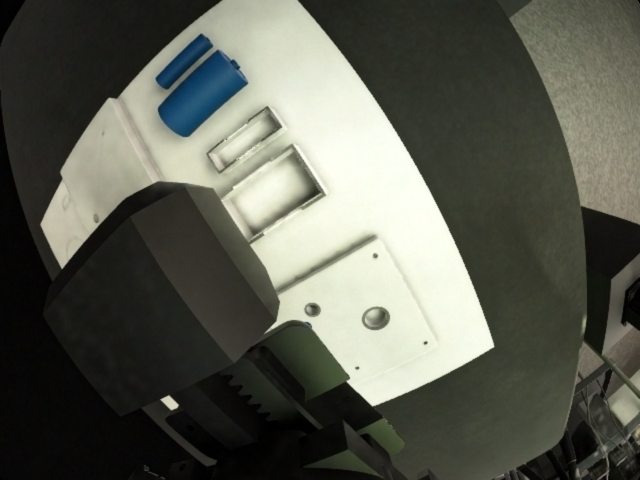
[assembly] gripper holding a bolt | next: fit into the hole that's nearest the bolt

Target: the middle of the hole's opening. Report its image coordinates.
(312, 309)

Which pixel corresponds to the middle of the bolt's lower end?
(305, 326)

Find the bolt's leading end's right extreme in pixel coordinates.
(311, 328)

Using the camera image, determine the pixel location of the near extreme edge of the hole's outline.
(313, 305)

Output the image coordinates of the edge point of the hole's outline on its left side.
(306, 308)

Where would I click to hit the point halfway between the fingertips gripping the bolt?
(302, 344)

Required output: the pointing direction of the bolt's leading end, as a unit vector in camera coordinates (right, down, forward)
[0.11, -0.27, 0.96]

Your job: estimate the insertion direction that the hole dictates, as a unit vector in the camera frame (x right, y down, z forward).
[0.08, -0.28, 0.96]

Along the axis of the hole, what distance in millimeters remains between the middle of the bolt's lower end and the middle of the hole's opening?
30.2 mm

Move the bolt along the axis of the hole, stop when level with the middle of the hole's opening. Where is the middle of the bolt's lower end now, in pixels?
(310, 304)

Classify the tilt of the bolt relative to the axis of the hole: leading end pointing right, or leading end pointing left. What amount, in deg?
Can't tell exactly from this view: probably between 22° left and 21° right. I'd look again from closer, or from another side.

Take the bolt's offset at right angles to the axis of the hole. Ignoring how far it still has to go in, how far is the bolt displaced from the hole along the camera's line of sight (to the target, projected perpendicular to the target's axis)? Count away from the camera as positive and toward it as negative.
-4.5 mm

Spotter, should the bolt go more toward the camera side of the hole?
No
